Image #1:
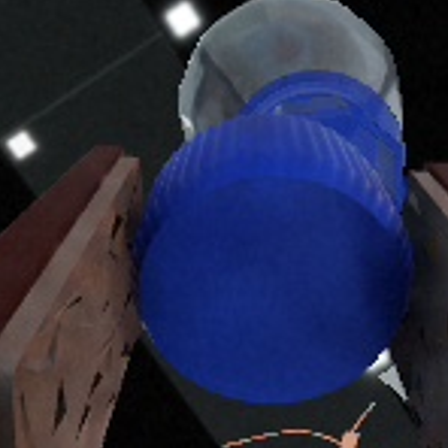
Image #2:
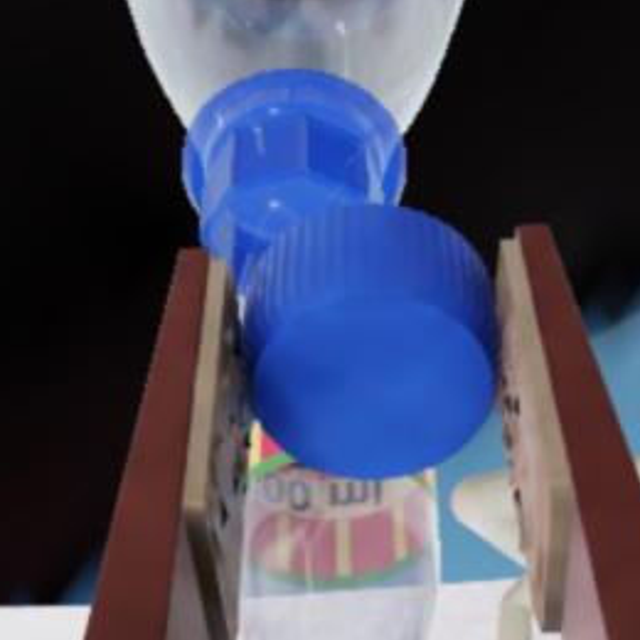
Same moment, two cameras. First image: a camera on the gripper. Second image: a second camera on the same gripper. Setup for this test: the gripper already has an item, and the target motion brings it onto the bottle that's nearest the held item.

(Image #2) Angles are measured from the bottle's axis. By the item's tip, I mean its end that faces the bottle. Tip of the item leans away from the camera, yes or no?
Yes
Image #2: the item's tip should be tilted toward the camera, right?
yes
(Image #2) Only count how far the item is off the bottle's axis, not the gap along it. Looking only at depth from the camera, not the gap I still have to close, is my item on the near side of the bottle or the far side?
It's on the near side.
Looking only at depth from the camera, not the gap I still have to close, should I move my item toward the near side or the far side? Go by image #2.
Toward the far side.
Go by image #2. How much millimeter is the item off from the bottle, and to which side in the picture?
9.5 mm to the right
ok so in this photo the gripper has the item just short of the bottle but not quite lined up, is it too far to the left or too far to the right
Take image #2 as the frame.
too far to the right
